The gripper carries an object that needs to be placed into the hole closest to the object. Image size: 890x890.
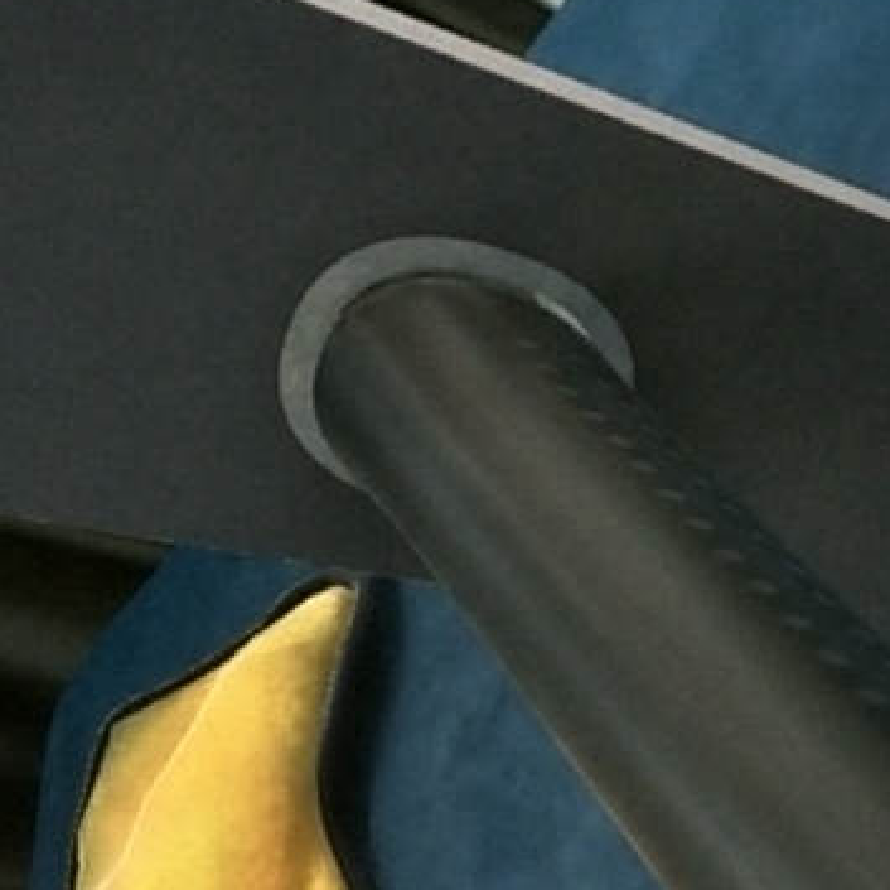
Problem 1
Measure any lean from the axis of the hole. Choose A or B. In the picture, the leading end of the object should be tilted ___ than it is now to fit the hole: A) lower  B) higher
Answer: A
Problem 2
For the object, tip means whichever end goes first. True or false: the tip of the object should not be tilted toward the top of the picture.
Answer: True
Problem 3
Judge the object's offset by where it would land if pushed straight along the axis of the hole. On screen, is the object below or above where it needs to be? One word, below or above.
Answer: above
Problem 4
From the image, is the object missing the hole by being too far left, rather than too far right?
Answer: Yes
